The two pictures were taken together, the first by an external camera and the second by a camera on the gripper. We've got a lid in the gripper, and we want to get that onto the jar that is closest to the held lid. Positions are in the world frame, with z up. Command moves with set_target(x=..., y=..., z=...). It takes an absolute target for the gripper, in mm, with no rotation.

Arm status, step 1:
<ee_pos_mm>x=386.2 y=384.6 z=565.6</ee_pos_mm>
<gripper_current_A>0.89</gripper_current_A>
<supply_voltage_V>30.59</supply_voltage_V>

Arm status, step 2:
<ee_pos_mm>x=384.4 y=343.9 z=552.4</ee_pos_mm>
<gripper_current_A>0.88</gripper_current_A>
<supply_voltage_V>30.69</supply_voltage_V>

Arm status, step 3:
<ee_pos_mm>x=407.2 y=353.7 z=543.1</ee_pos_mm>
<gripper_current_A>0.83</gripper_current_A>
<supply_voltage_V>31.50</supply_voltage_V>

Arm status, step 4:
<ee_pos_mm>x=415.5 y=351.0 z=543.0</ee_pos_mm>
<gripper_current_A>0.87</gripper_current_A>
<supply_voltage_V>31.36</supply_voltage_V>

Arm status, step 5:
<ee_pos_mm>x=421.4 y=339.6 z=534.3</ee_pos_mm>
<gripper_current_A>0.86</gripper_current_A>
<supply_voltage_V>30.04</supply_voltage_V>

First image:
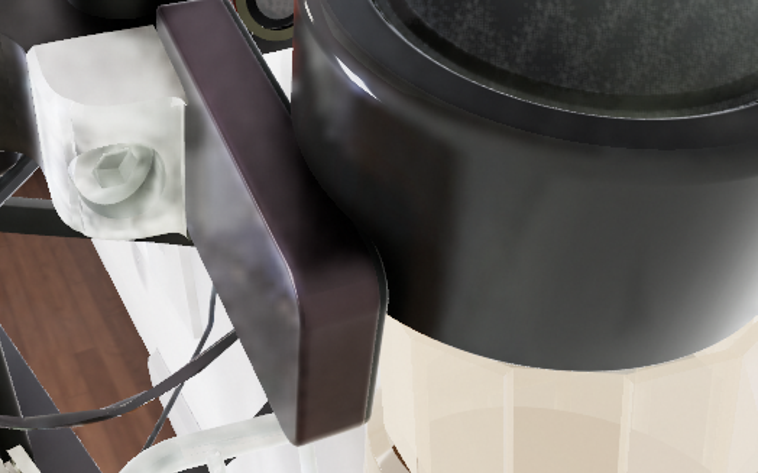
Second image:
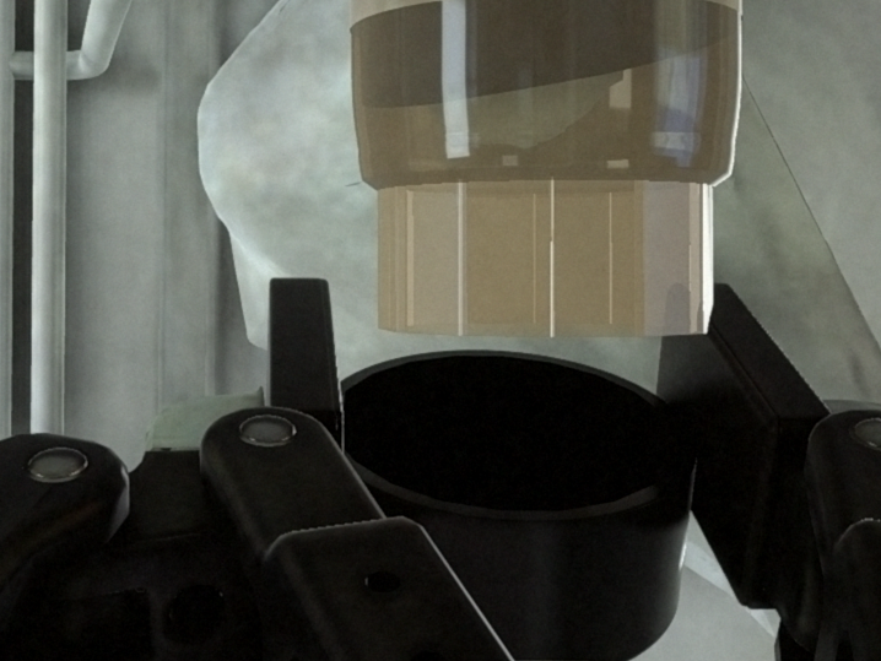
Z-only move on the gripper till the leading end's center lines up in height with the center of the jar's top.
set_target(x=421.4, y=339.6, z=523.4)
